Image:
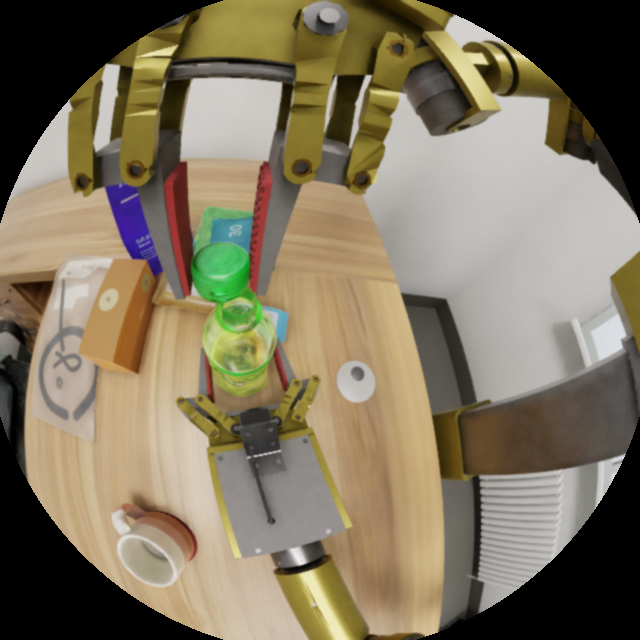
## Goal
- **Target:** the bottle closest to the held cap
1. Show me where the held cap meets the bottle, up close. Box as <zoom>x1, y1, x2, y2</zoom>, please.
<zoom>160, 220, 290, 350</zoom>
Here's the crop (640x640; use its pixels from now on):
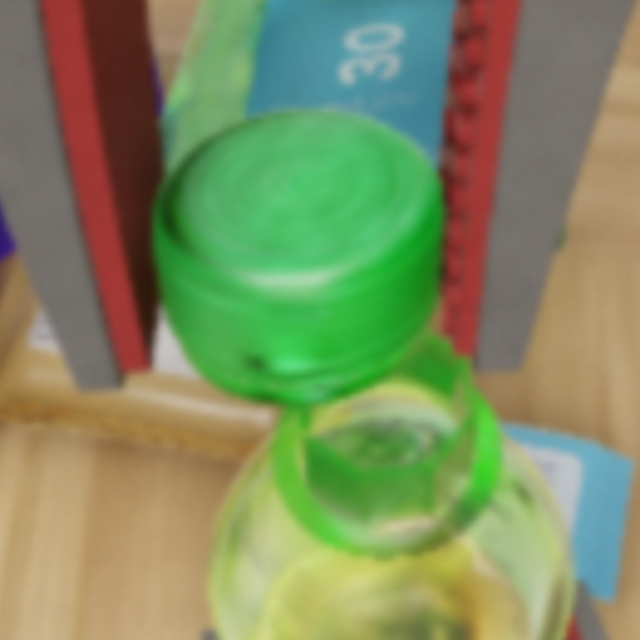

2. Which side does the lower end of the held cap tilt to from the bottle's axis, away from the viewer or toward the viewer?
toward

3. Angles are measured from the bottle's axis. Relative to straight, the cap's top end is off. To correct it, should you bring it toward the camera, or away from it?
toward

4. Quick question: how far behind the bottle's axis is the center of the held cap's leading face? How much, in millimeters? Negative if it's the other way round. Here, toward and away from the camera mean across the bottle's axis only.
-3

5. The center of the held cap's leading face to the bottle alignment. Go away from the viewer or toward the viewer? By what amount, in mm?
3 mm away

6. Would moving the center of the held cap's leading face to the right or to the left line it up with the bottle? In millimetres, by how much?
9 mm right

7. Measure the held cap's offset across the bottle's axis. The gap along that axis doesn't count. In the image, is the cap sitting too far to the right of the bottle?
No
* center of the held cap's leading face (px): [303, 309]
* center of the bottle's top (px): [385, 397]
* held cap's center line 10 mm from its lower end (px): [299, 238]
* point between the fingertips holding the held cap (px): [298, 271]
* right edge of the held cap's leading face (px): [431, 302]
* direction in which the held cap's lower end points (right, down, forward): [-0.26, 0.60, 0.76]
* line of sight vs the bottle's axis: 31°
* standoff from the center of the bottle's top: 24 mm
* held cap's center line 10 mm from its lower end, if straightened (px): [298, 251]
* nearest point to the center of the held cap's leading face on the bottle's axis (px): [385, 282]
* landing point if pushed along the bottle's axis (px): [315, 422]
